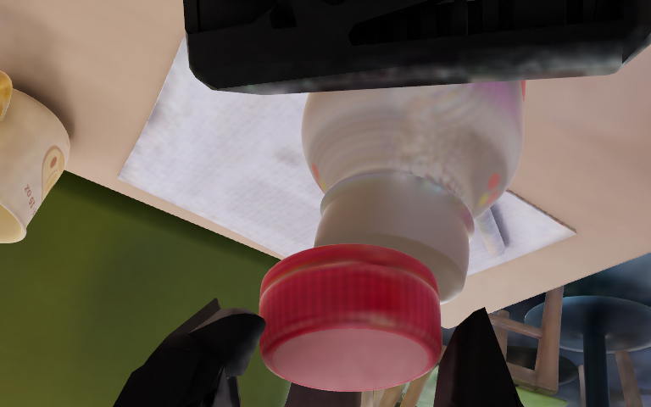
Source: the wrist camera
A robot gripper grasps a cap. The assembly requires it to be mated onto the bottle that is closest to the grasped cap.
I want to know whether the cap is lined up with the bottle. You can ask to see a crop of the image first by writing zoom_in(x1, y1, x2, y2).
zoom_in(160, 67, 500, 407)
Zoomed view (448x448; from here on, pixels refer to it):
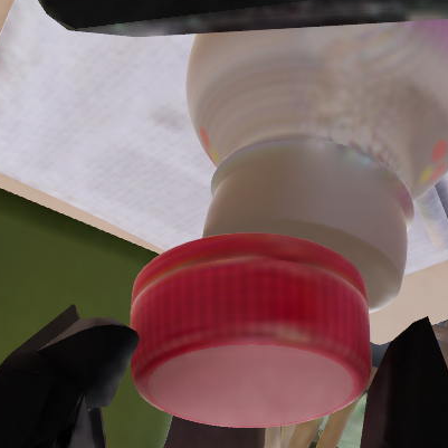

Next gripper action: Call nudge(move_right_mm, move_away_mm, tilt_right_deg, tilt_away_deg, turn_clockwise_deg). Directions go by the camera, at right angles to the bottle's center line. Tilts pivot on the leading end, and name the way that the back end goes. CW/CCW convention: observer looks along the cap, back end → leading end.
nudge(8.2, 2.2, -11, 4, 0)

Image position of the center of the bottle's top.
(298, 274)

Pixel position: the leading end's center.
(248, 295)

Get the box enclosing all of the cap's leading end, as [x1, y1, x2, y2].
[133, 230, 365, 346]

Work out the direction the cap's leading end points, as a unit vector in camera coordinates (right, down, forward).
[0.01, -0.79, 0.61]

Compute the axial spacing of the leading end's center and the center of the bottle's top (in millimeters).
7.3
